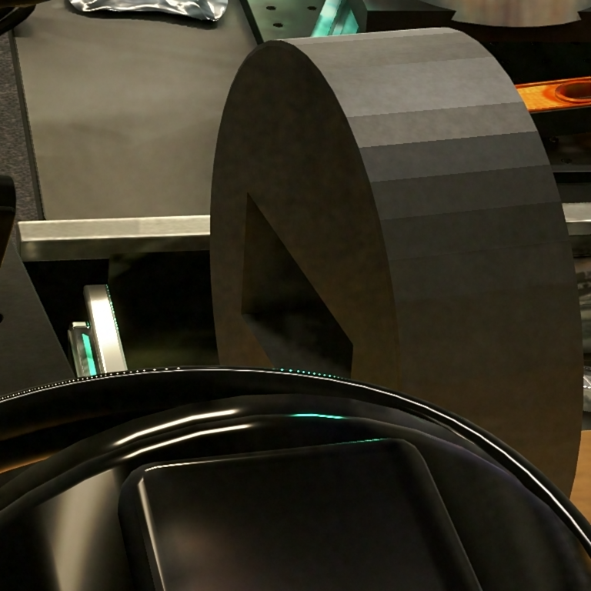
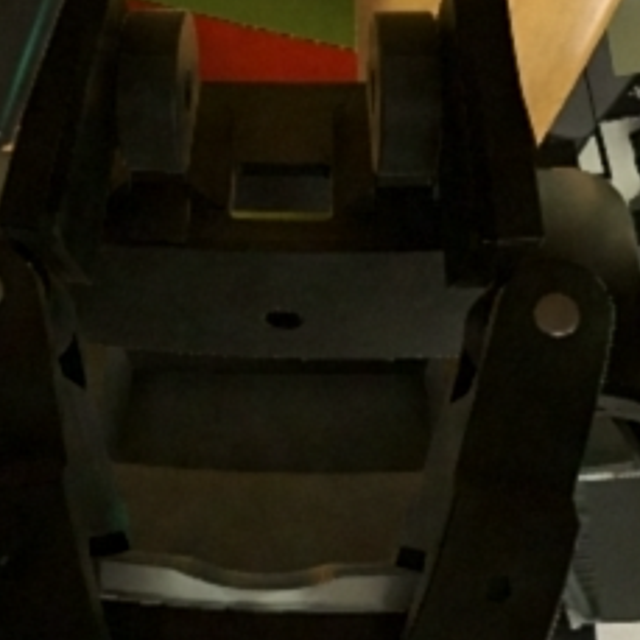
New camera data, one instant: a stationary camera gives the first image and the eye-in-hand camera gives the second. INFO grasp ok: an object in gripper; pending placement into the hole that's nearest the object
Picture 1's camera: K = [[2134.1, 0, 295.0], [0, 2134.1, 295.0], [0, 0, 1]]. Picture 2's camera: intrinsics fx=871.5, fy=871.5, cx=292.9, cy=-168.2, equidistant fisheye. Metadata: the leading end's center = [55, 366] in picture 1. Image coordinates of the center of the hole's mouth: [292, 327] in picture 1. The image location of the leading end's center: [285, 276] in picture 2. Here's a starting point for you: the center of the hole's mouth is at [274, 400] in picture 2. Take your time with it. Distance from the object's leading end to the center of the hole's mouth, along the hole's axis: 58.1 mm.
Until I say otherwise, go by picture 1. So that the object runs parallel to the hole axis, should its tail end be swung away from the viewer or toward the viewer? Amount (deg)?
toward, 4°

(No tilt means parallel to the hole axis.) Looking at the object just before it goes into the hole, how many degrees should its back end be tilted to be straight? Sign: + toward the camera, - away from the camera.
+4°

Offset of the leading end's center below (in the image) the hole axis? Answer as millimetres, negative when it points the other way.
2.4

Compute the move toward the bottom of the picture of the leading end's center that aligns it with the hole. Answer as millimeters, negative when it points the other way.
-2.4

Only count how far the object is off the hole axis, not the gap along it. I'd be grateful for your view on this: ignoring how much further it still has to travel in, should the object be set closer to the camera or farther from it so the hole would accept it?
closer

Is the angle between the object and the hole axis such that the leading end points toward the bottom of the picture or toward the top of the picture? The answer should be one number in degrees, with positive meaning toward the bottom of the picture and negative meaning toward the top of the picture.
-8
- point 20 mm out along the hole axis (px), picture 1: [214, 336]
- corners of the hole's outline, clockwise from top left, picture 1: [247, 191], [353, 342], [342, 475], [240, 314]
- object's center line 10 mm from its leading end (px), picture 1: [14, 376]
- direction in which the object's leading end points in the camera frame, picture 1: [0.94, -0.25, 0.24]
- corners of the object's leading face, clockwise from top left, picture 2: [83, 193], [493, 195], [524, 352], [46, 347]
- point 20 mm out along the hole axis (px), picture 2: [271, 373]
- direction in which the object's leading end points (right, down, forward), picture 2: [0.01, 0.90, 0.45]
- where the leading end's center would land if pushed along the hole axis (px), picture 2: [288, 381]
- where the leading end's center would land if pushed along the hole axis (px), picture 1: [287, 337]

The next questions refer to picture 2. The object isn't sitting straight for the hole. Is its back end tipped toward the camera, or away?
Away
